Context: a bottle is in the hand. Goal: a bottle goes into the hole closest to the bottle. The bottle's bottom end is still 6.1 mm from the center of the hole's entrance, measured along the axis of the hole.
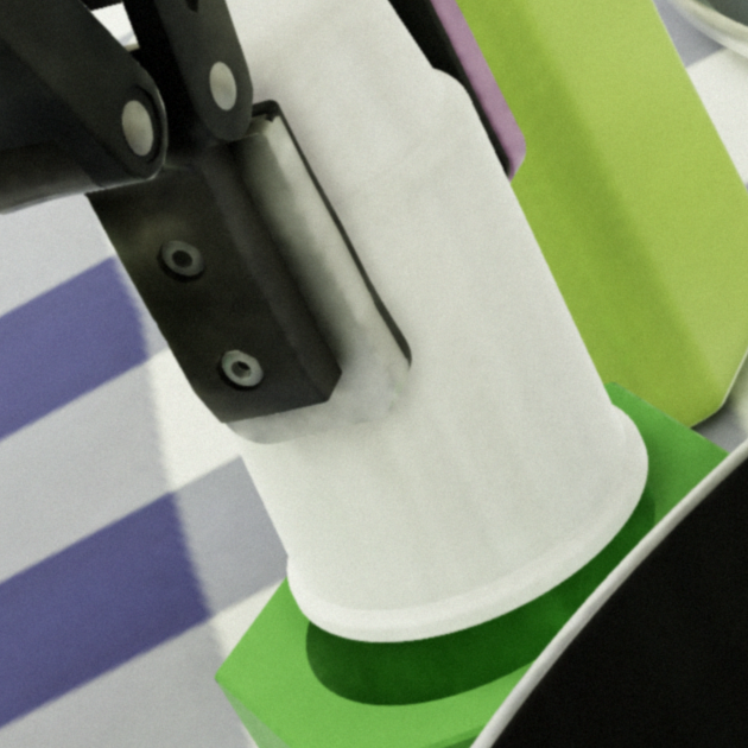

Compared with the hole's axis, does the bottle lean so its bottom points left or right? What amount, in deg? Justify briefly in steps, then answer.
Bottom at [469, 522]
50 mm back along its center line: [303, 167]
If it were straight, that would be at [274, 183]
The difference has a component of 33.2 px right
At about 9.1 px/mm, that's 33.2 / 9.1 = 3.6 mm
Its top leans asin(3.6 / 50) = 4° that way, so its bottom points left
=> Left, 4°

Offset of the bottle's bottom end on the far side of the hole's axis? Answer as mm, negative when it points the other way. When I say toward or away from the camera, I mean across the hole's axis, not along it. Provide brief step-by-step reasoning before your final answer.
Bottom at [469, 522], hole at [478, 573]
Gap along the axis ≈ 6.1 mm
Pushed straight in, it lands at [492, 561]
Its miss has a component of 2.9 px farther from the camera
Scale that way ≈ 4.41 px/mm
Offset = 2.9 / 4.41 = 0.7 mm
=> 0.7

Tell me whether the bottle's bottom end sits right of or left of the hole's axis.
Right

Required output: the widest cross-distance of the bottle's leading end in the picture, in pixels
380 px

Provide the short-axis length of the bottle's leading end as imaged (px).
190 px

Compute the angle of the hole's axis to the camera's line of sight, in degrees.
59°

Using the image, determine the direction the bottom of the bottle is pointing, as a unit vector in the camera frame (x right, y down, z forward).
[0.40, 0.77, 0.50]

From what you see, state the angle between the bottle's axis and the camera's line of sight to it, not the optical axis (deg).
60°
